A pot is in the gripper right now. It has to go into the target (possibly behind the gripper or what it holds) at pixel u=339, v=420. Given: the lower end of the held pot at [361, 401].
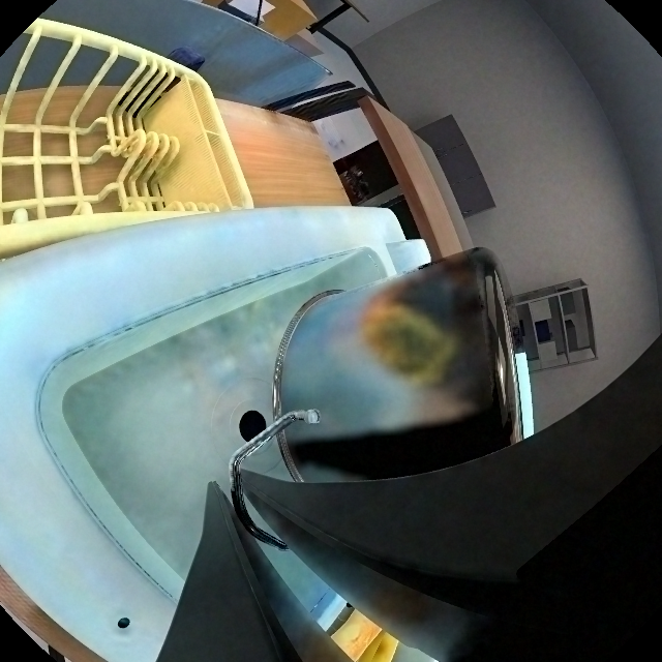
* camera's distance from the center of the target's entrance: 11.5 cm
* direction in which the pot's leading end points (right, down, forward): [-0.76, 0.20, 0.61]
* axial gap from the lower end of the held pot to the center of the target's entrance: 2.1 mm
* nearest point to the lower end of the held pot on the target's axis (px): [343, 420]
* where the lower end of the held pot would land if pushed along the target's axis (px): [357, 401]
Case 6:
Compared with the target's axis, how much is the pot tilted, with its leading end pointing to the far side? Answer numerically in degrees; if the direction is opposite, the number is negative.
-1
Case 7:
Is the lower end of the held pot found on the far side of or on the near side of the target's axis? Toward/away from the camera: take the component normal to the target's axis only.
far side
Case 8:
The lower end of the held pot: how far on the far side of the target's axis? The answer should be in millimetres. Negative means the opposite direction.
12.6
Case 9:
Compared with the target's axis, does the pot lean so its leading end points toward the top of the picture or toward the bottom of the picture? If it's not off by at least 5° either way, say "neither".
neither
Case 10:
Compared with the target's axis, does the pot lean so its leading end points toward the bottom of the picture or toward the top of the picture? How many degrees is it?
0°
